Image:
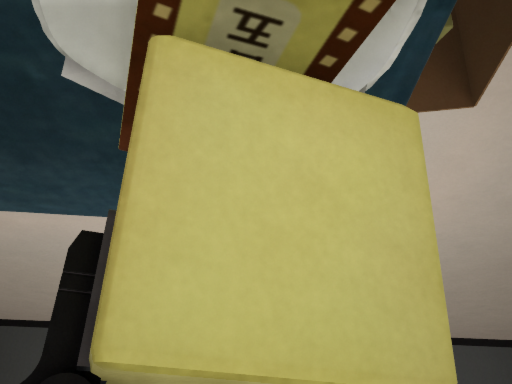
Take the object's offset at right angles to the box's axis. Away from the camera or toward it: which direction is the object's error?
Away from the camera.

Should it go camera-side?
Yes.

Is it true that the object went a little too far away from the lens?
Yes

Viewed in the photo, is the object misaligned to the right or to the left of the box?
Right

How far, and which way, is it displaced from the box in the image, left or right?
9.3 mm right

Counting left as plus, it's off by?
-9.3 mm
